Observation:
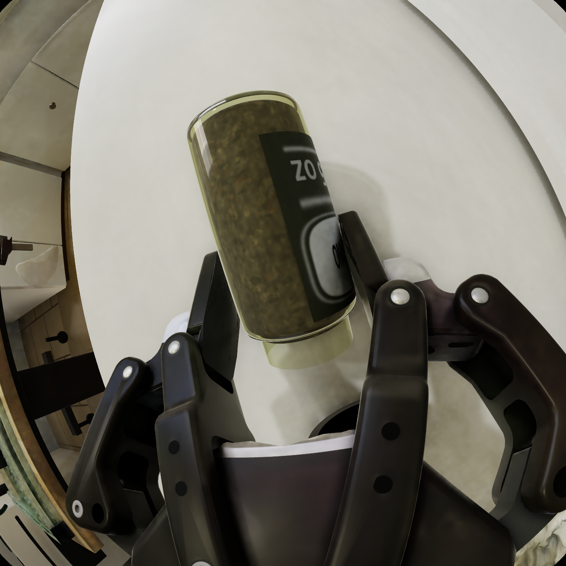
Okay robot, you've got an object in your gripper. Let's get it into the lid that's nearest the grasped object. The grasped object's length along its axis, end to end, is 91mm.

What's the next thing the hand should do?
Tilt the object's back end 9° to the left and 15° away from the viewer, pivoting on its leading end. Shift the object 4.1 mm to the right and 3.2 mm toward the viewer. Then guide it straight in.
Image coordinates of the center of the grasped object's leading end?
[309, 345]
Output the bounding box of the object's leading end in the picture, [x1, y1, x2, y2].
[266, 326, 352, 369]
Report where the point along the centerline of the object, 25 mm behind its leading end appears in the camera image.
[291, 285]
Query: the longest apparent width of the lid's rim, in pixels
87 px
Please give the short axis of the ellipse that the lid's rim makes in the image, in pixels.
39 px
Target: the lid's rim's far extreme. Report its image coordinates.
[349, 407]
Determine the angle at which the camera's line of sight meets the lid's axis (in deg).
62°
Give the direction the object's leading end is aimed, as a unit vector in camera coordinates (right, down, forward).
[0.28, 0.94, 0.17]
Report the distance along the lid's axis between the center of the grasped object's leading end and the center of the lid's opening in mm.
37.8 mm
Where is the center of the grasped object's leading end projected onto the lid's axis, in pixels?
[319, 342]
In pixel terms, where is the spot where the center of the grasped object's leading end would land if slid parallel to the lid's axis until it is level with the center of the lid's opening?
[346, 424]
